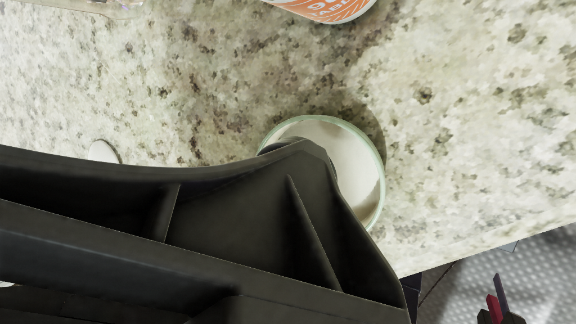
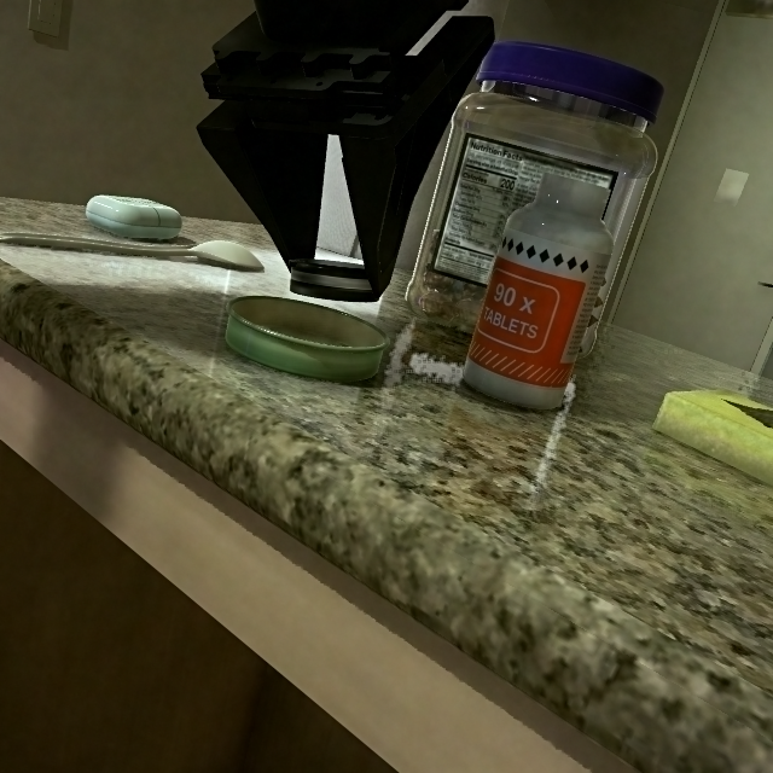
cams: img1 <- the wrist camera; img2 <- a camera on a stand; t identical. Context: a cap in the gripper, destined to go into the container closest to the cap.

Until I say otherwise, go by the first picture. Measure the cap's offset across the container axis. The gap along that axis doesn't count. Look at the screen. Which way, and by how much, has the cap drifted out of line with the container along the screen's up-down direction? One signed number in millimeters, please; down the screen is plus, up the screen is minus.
-9.1 mm
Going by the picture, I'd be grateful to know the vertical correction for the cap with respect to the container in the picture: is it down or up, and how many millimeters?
Down, 9.1 mm
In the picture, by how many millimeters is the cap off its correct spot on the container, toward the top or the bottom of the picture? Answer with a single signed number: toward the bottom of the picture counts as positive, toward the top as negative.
-9.1 mm
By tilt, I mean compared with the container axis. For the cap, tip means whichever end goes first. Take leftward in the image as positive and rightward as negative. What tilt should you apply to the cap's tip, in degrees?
6.7°
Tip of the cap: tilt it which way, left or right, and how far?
6.7° to the left
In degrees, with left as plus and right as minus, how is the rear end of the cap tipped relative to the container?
+6.7°
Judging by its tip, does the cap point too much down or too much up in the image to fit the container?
up
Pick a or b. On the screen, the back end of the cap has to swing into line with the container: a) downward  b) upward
b
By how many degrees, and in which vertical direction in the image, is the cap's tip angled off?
5.7° up
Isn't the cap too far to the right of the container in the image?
No
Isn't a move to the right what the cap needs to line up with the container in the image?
Yes
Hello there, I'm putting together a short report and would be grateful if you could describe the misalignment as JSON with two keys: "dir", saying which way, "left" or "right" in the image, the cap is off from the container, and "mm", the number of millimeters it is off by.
{"dir": "left", "mm": 2.6}
